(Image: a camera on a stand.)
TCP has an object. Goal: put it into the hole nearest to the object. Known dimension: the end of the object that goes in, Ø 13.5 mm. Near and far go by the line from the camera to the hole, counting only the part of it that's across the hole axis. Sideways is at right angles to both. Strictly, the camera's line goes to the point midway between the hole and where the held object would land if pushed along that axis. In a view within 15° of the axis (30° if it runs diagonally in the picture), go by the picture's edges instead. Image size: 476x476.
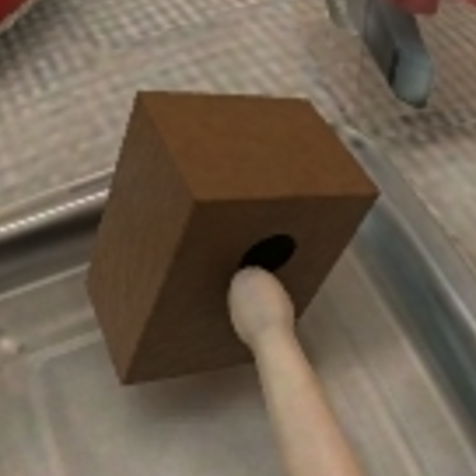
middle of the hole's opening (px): (268, 256)
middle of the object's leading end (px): (246, 272)
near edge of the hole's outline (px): (260, 240)
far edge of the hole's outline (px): (275, 270)
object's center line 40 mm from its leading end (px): (307, 432)
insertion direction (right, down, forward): [-0.35, -0.74, 0.57]
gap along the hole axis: 1.7 mm
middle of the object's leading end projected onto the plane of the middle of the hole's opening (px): (243, 266)

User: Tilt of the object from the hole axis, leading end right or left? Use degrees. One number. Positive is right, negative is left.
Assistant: 5.9

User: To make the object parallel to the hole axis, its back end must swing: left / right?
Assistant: right

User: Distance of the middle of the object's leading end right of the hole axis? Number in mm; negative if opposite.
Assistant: -6.1

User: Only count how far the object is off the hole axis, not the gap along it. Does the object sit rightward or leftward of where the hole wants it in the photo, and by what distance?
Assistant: Leftward, 6.1 mm
